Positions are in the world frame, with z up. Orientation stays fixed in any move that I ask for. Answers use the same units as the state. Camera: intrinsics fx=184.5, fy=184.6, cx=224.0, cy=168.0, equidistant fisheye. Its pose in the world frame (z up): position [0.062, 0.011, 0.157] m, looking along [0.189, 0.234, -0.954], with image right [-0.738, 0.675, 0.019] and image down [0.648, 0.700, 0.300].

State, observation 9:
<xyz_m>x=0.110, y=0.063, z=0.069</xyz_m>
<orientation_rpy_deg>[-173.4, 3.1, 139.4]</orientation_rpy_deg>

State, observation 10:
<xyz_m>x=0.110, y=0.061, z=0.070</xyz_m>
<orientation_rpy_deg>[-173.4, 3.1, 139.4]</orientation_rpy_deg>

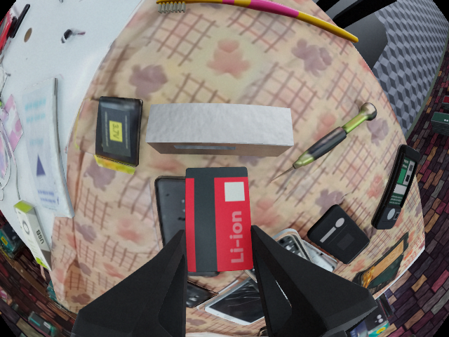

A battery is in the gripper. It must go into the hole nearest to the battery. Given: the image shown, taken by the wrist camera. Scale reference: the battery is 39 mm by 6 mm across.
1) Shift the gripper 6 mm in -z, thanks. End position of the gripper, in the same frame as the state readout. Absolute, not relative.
x=0.110, y=0.061, z=0.064
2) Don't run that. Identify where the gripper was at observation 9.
x=0.110, y=0.063, z=0.069
